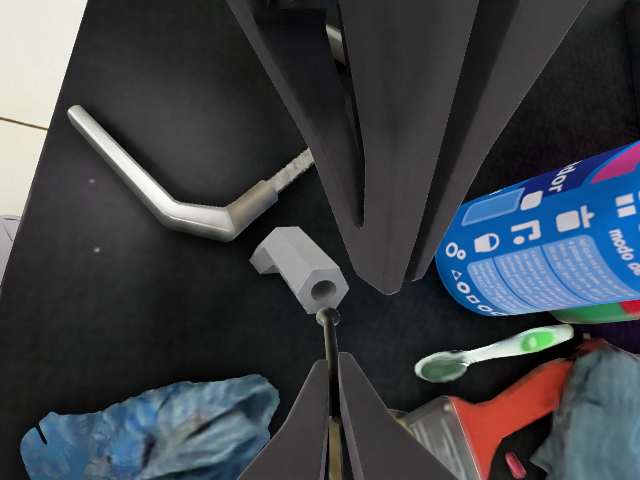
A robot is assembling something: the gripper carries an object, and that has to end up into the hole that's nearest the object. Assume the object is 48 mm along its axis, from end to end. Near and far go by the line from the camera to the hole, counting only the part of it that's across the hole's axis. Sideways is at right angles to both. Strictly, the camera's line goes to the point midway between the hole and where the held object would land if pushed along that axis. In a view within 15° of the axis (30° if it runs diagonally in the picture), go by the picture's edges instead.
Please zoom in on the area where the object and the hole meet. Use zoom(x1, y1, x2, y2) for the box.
zoom(290, 270, 400, 380)
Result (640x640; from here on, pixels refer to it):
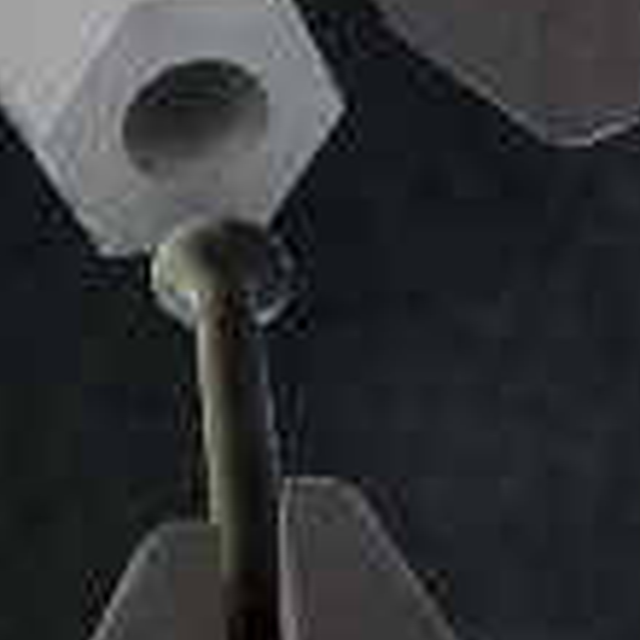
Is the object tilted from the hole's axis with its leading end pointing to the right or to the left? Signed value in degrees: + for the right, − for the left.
17
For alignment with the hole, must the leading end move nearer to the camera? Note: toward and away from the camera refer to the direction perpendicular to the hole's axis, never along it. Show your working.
Leading end at [221, 266], hole at [197, 123]
Gap along the axis ≈ 2.8 mm
Pushed straight in, it lands at [203, 242]
Its miss has a component of 97.1 px further from the camera
Scale that way ≈ 13.79 px/mm
Offset = 97.1 / 13.79 = 7.0 mm
So: yes
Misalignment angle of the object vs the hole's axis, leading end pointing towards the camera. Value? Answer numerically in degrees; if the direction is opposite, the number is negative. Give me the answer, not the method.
-14
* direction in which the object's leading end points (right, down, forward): [0.00, -0.34, 0.94]
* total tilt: 21°
